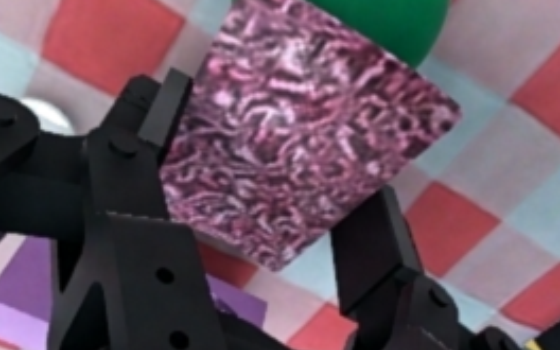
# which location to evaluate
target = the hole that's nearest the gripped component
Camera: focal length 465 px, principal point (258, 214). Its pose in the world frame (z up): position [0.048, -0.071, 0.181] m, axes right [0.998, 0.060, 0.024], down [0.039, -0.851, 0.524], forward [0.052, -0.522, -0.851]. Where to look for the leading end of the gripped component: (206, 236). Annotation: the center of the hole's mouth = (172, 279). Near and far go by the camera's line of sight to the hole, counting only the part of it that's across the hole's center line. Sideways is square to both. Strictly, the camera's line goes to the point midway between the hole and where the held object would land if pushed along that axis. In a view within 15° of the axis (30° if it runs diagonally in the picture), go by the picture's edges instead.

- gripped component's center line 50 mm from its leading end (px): (280, 148)
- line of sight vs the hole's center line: 31.2°
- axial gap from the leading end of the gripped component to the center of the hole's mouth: 29.3 mm
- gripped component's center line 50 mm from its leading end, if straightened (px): (276, 144)
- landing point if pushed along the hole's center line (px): (178, 273)
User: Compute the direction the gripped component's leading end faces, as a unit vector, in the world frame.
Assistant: [-0.42, -0.83, -0.36]
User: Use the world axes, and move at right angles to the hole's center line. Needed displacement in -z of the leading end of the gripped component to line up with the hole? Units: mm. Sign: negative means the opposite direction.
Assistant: -3.3
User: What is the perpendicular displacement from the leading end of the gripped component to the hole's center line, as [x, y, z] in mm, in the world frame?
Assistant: [-1.8, -0.5, 3.3]
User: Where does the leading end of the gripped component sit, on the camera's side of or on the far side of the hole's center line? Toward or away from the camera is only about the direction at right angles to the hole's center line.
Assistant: far side
